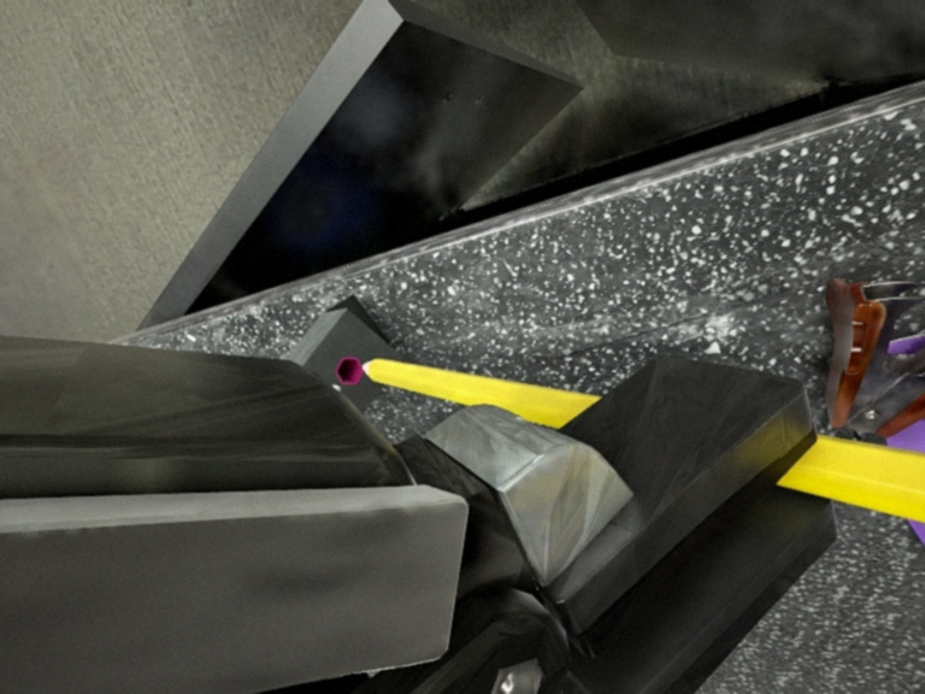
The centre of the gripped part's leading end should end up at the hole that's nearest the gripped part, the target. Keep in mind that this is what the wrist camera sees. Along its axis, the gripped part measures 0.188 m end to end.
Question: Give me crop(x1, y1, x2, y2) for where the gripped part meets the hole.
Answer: crop(290, 310, 440, 460)
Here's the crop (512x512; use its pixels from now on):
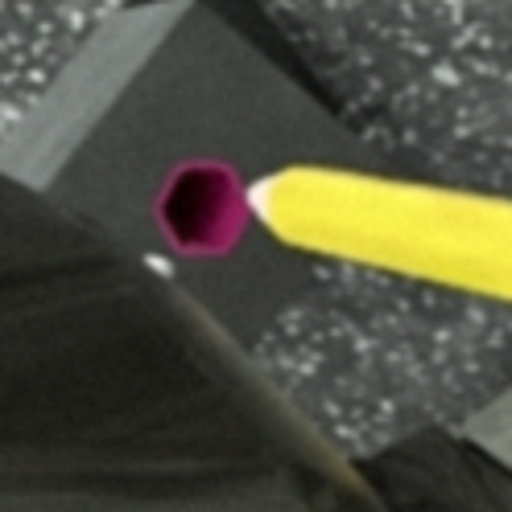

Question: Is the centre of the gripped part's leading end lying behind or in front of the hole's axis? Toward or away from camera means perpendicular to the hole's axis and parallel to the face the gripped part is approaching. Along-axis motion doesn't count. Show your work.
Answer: Leading end at [242, 192], hole at [204, 208]
Gap along the axis ≈ 27.1 mm
Pushed straight in, it lands at [142, 188]
Its miss has a component of 62.4 px toward the viewer
Scale that way ≈ 8.99 px/mm
Offset = 62.4 / 8.99 = 6.9 mm
Answer: in front

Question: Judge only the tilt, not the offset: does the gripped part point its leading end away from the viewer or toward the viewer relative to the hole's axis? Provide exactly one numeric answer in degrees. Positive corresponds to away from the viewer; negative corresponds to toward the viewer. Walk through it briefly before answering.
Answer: Leading end at [242, 192]
30 mm back along its center line: [402, 226]
If it were straight, that would be at [390, 197]
The difference has a component of 14.2 px away from the viewer
At about 11.28 px/mm, that's 14.2 / 11.28 = 1.3 mm
Its tail end leans asin(1.3 / 30) = 2° that way, so its leading end points toward the viewer
Answer: -2

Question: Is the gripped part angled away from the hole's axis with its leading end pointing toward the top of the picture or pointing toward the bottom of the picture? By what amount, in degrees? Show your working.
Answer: Leading end at [242, 192]
30 mm back along its center line: [402, 226]
If it were straight, that would be at [390, 197]
The difference has a component of 27.9 px toward the bottom of the picture
At about 12.56 px/mm, that's 27.9 / 12.56 = 2.2 mm
Its tail end leans asin(2.2 / 30) = 4° that way, so its leading end points toward the top of the picture
Answer: 4° up

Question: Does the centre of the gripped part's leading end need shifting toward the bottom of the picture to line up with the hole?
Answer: yes
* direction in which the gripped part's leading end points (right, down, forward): [-0.58, -0.06, 0.81]
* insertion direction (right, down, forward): [-0.56, 0.02, 0.83]
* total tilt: 5°
